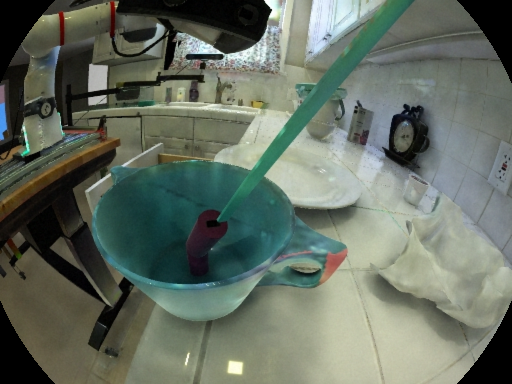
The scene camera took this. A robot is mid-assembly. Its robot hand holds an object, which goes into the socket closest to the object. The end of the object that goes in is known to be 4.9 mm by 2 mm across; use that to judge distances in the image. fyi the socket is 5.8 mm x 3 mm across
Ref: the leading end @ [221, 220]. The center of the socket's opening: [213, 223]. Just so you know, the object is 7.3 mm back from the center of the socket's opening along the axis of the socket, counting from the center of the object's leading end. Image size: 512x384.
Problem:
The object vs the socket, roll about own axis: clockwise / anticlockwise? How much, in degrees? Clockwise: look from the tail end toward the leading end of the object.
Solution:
3° anticlockwise
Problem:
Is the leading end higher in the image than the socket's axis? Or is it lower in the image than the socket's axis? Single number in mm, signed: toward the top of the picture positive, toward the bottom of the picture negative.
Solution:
-1
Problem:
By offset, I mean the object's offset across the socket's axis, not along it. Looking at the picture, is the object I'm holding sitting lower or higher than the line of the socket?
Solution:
lower
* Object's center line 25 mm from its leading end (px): [248, 187]
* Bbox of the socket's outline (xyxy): [206, 219, 220, 227]
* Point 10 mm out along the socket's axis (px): [220, 213]
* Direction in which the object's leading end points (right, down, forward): [-0.46, 0.51, 0.73]
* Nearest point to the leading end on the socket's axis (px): [218, 216]
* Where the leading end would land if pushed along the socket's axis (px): [216, 227]
